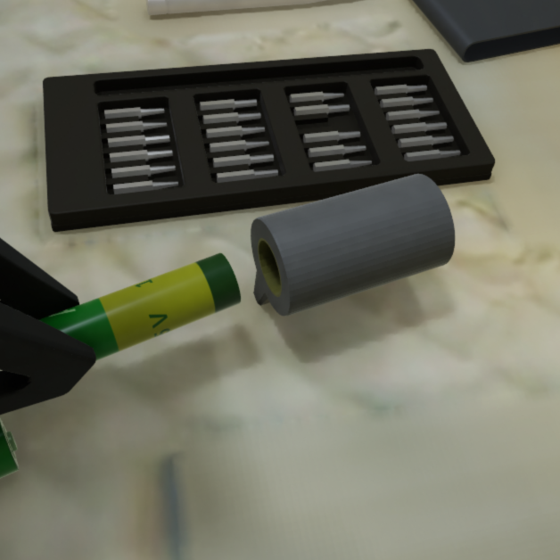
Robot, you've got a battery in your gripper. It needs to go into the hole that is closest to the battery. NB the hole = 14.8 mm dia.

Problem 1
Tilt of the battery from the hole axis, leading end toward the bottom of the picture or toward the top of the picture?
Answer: Up
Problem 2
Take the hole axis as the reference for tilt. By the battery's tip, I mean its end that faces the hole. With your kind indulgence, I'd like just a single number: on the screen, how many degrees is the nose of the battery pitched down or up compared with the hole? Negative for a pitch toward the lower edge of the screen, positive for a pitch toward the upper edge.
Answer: +4°
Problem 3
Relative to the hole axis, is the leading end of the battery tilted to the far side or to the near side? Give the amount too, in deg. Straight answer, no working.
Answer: 0°
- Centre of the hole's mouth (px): (269, 267)
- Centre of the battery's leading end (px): (230, 277)
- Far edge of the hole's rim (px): (262, 269)
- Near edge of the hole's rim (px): (277, 265)
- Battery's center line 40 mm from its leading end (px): (76, 336)
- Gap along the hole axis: 11.3 mm
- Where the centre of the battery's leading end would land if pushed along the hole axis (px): (271, 265)
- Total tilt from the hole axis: 4°
